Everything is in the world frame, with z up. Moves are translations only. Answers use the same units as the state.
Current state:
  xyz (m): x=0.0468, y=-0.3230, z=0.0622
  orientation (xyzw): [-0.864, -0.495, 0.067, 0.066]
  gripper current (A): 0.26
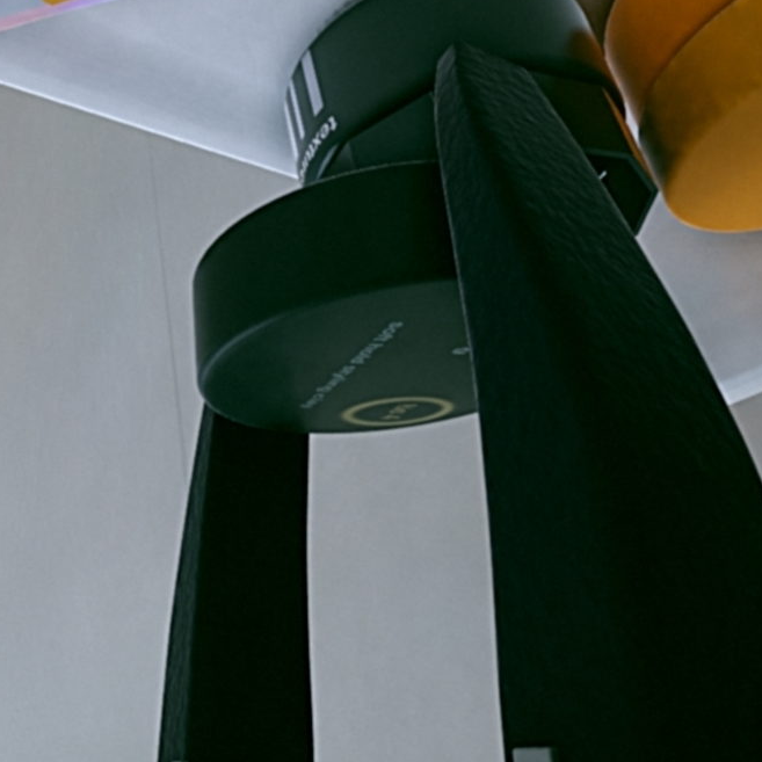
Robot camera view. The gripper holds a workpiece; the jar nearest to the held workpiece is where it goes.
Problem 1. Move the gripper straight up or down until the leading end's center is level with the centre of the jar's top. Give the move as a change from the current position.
x=0.0000, y=0.0000, z=-0.0034

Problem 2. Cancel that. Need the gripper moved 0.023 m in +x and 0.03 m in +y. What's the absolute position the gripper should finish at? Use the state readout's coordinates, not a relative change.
x=0.0698, y=-0.2930, z=0.0622
